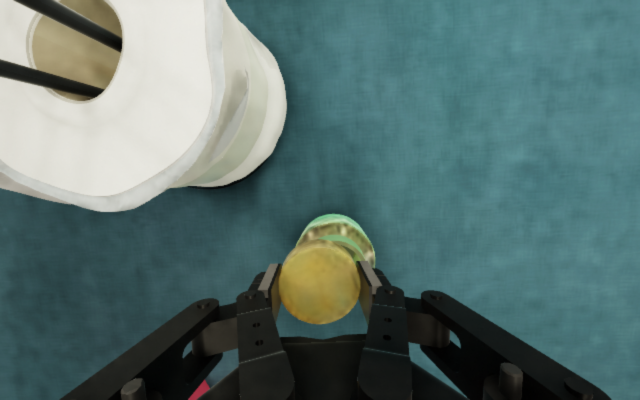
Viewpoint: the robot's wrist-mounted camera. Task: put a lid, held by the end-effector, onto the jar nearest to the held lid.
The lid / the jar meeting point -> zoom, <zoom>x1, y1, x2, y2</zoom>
<zoom>240, 190, 420, 370</zoom>
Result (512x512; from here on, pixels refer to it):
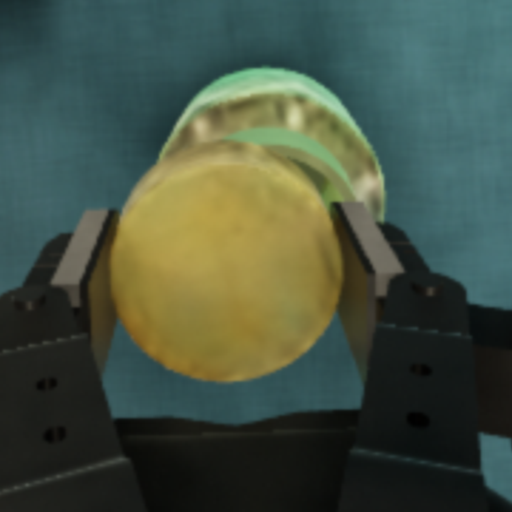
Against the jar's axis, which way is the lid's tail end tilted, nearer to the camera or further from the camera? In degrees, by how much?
0°
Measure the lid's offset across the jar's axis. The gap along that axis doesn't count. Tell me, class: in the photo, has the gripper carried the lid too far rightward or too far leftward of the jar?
It has carried it too far leftward.
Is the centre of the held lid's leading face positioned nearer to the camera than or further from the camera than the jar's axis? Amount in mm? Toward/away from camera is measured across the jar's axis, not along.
Further, 1 mm
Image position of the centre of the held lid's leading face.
(225, 243)
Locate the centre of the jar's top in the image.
(268, 234)
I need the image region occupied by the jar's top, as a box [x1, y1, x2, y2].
[174, 143, 363, 322]
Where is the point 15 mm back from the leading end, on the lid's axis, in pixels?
(226, 277)
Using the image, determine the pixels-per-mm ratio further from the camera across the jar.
4.2
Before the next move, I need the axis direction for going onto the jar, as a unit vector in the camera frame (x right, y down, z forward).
[0.04, -0.15, 0.99]
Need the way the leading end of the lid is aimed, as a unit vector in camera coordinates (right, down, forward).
[-0.02, -0.15, 0.99]
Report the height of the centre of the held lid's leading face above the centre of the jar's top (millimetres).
3 mm
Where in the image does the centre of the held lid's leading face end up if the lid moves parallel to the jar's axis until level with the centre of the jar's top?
(225, 236)
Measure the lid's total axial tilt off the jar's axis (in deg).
4°
